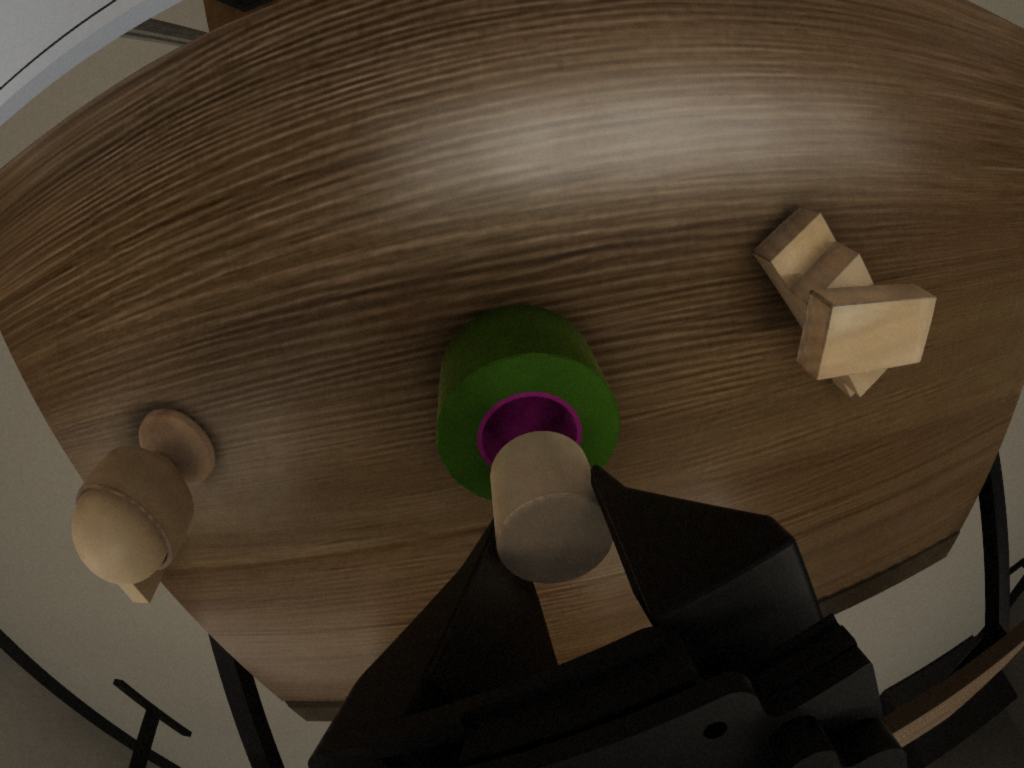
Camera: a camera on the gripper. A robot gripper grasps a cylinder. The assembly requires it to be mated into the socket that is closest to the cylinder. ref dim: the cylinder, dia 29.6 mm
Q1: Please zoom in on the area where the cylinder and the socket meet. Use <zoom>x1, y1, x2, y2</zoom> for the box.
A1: <zoom>350, 330, 640, 620</zoom>
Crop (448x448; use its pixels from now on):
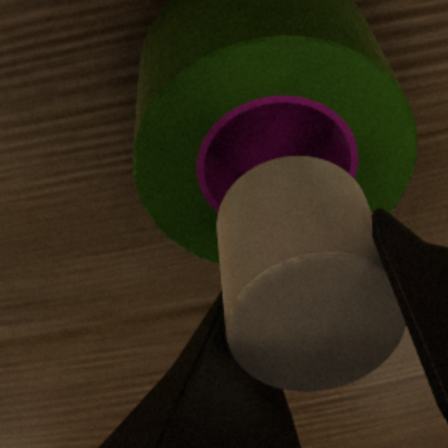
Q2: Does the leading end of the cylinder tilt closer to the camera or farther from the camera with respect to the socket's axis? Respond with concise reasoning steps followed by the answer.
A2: Leading end at [293, 222]
30 mm back along its center line: [317, 327]
If it were straight, that would be at [318, 341]
The difference has a component of 12.7 px closer to the camera
At about 4.03 px/mm, that's 12.7 / 4.03 = 3.2 mm
Its back end leans asin(3.2 / 30) = 6° that way, so its leading end points farther from the camera
=> Farther
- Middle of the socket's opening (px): [278, 167]
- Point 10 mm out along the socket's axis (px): [284, 197]
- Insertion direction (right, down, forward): [-0.09, -0.49, 0.86]
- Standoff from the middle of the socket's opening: 17.4 mm
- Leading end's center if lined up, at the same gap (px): [289, 220]
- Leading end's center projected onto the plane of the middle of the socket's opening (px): [281, 168]
